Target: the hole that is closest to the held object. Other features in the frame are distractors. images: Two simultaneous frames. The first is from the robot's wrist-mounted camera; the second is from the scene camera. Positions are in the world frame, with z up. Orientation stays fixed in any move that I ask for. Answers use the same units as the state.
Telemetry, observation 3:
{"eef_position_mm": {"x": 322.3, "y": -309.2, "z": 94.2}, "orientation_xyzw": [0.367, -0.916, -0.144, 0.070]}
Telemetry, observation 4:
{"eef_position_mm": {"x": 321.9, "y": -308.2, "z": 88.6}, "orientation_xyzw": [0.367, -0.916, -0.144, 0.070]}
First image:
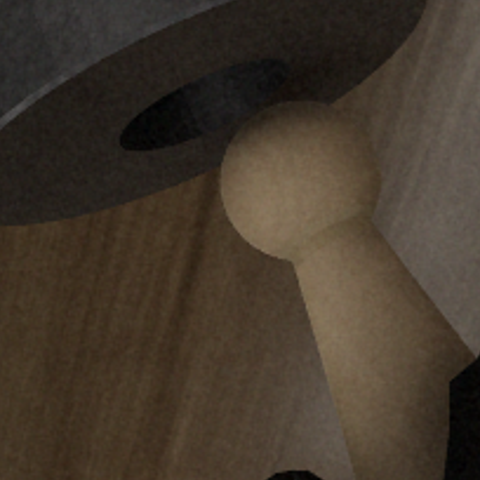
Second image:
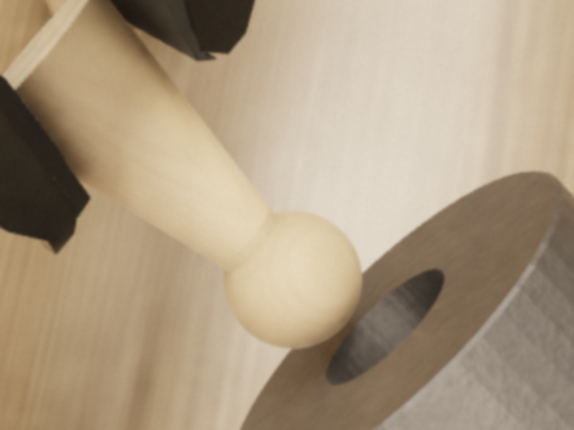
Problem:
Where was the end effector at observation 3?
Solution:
{"x": 322.3, "y": -309.2, "z": 94.2}

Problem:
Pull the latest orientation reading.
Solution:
[0.367, -0.916, -0.144, 0.070]
